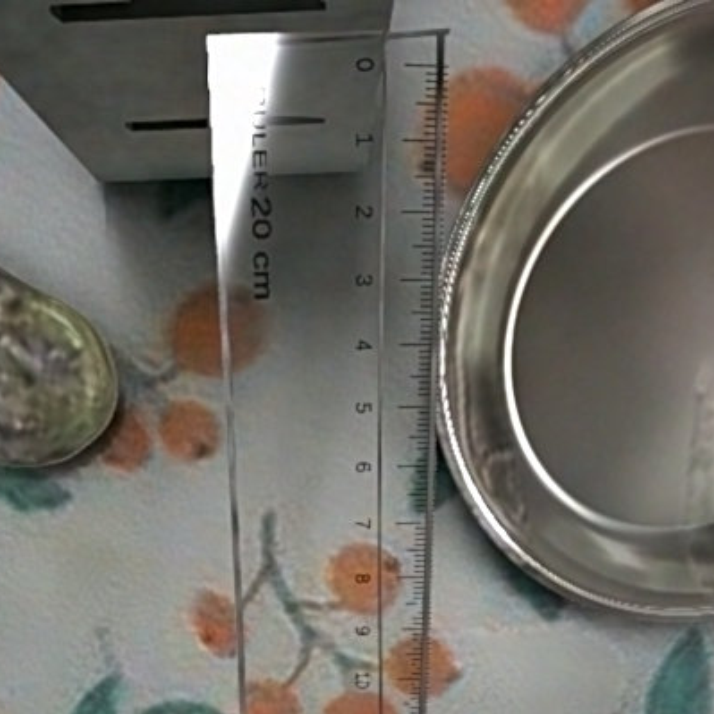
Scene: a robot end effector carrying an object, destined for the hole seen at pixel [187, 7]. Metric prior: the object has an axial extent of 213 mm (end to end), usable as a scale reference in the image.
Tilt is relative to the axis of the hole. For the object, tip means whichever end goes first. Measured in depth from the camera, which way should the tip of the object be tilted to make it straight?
Toward the camera

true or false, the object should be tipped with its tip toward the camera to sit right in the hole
true

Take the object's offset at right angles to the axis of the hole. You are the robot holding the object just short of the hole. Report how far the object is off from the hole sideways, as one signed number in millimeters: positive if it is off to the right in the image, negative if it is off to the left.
+20.7 mm

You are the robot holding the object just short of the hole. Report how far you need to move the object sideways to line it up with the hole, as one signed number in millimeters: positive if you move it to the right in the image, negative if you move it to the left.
-20.7 mm

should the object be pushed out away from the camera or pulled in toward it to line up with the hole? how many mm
pulled in toward the camera, 2.0 mm
